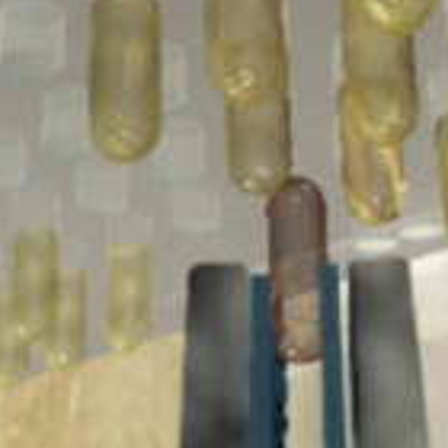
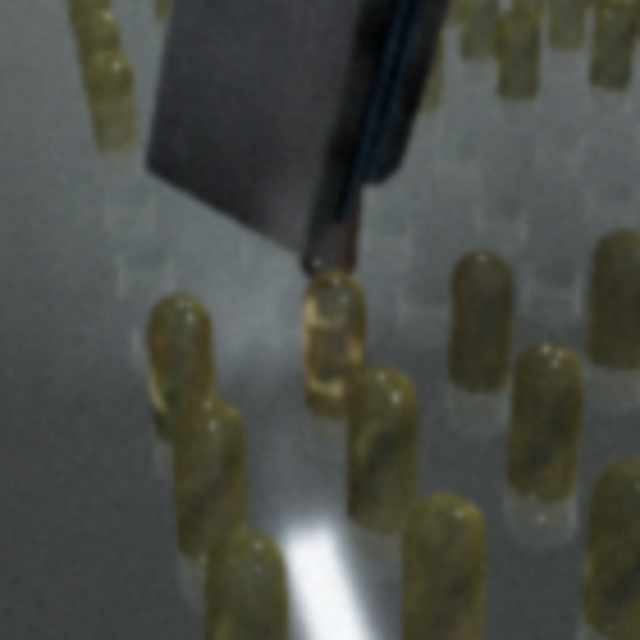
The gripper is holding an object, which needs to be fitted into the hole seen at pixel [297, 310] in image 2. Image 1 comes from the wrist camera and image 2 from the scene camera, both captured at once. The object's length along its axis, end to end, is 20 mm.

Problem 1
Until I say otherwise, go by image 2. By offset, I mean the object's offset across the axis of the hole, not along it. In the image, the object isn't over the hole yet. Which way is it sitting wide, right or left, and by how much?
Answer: Right, 3 mm
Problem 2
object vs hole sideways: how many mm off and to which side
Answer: 3 mm, right
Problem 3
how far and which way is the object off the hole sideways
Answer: 3 mm right
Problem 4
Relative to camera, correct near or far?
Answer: Far
